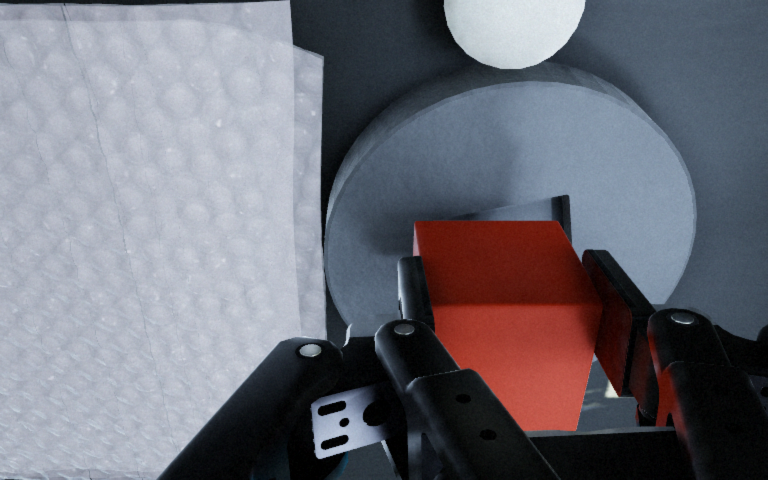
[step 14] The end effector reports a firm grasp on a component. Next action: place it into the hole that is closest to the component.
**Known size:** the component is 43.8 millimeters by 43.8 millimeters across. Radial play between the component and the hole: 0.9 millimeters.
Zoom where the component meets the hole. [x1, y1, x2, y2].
[300, 80, 670, 450]
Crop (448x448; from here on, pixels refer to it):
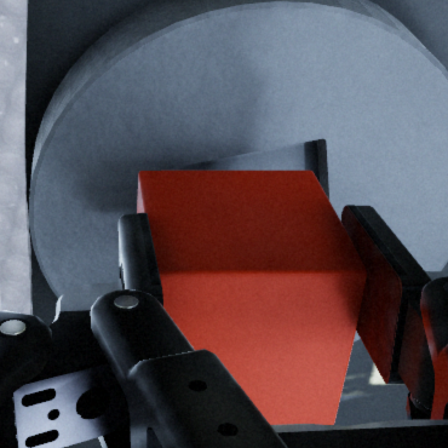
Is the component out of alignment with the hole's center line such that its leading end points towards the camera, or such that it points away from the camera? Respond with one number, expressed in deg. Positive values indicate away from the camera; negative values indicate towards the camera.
4
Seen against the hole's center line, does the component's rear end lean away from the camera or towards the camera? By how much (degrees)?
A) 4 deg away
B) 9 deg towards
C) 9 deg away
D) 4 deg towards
D
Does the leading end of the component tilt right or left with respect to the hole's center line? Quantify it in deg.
Left, 1 deg
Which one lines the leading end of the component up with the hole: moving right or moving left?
Right
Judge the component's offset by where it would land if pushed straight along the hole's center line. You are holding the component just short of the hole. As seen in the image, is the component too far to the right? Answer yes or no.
No
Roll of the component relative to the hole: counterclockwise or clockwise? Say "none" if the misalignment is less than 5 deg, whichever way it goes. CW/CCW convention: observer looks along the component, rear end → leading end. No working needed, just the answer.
Clockwise
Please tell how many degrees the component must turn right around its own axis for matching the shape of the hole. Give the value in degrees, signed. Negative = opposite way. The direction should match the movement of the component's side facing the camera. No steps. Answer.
-13
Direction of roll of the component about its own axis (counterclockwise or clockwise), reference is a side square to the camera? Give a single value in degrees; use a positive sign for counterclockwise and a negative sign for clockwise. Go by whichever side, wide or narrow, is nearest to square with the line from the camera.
-18
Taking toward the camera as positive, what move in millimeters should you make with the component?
-13.1 mm
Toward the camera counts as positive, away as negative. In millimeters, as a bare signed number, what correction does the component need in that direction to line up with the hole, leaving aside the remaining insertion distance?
-13.1
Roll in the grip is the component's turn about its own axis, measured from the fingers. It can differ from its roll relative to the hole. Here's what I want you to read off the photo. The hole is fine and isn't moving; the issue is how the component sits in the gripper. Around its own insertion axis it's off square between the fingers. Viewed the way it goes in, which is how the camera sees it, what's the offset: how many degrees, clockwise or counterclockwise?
2 degrees clockwise
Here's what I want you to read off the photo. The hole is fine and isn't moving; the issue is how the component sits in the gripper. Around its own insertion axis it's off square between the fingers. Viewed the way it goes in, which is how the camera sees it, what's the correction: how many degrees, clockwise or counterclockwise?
2 degrees counterclockwise
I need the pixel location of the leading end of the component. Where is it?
(218, 242)
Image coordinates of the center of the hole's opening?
(252, 218)
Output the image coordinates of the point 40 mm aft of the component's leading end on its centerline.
(247, 344)
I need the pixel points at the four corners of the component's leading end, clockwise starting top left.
(138, 168), (313, 168), (289, 307), (132, 308)
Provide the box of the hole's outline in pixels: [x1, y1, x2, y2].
[163, 138, 333, 289]
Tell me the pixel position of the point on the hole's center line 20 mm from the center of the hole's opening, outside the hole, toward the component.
(266, 261)
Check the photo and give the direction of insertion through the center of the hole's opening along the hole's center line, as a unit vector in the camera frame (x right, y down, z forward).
[-0.03, -0.56, 0.83]
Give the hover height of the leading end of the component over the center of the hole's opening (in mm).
22.8 mm
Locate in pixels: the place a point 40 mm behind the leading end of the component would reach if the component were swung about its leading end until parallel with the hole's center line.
(246, 353)
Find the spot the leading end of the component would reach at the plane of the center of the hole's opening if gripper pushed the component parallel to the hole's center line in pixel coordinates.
(206, 193)
